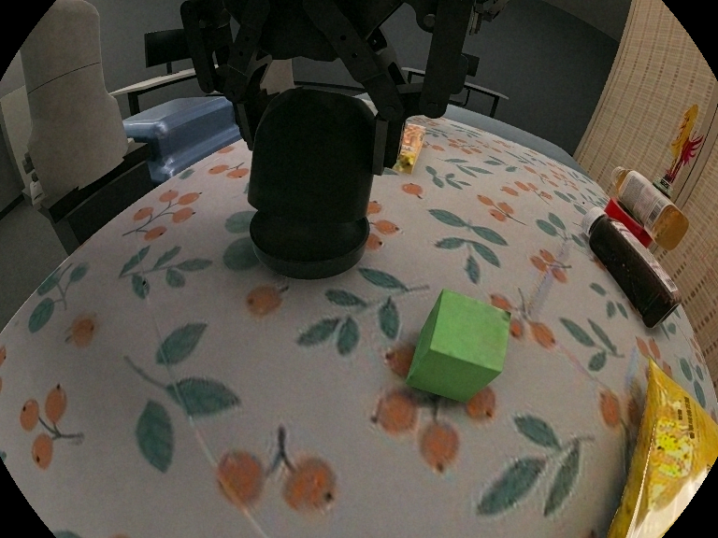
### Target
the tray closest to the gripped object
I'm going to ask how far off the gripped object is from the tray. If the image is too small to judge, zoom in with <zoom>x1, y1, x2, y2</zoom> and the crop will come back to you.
<zoom>150, 0, 480, 330</zoom>
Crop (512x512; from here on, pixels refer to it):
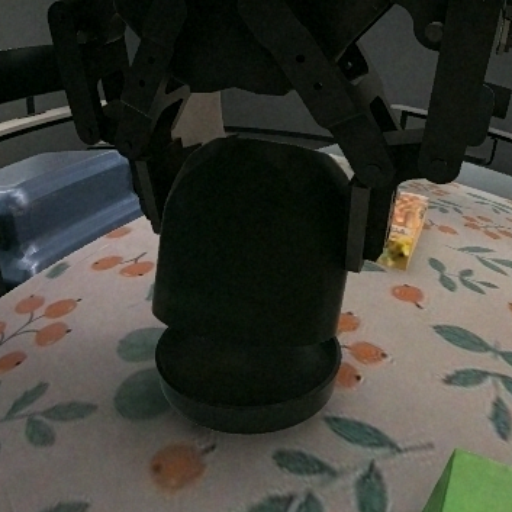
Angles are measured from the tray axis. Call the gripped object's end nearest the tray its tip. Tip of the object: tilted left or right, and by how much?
Left by 6°
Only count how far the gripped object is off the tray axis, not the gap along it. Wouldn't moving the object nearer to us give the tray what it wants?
No
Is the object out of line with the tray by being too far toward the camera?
Yes
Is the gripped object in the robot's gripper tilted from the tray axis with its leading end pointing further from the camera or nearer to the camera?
Nearer
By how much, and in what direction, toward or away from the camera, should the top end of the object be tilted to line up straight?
15° toward the camera
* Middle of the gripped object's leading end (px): (245, 312)
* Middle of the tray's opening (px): (248, 345)
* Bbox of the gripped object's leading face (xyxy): [151, 289, 337, 347]
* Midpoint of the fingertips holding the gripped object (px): (259, 240)
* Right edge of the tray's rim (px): (336, 346)
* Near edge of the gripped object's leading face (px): (247, 345)
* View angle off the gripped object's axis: 74 degrees
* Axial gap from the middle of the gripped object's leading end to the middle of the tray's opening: 19.5 mm
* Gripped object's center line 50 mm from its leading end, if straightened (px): (249, 194)
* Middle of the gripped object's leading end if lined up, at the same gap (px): (249, 307)
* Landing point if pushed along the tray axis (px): (244, 350)
